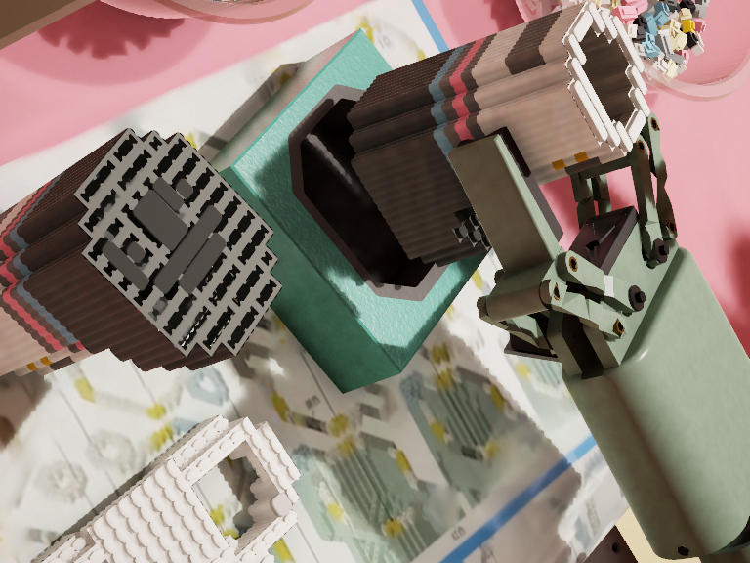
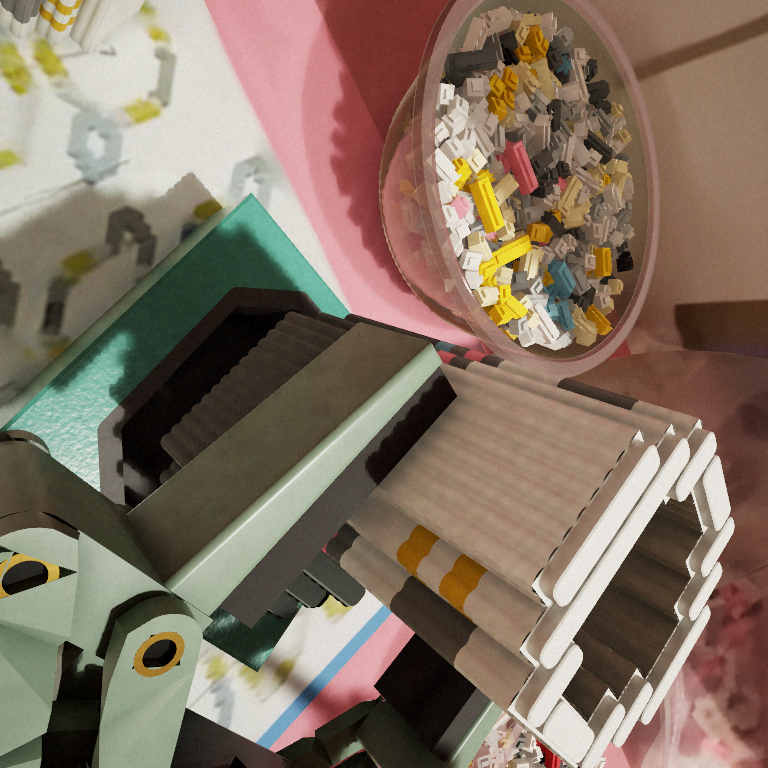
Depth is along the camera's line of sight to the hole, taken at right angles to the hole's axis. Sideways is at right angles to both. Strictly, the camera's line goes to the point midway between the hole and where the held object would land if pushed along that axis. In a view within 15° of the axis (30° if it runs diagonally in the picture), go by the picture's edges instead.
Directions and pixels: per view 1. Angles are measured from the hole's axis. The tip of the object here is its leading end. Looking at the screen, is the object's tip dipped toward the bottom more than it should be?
No
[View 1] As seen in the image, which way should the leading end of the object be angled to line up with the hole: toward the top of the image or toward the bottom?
bottom
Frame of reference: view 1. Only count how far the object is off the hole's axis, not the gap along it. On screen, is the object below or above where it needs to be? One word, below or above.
above
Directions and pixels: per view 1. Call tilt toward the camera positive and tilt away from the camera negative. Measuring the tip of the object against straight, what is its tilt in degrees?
+11°
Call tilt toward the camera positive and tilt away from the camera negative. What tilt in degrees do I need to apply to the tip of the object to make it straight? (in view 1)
-11°
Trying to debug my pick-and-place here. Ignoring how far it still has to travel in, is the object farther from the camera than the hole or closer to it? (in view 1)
Farther
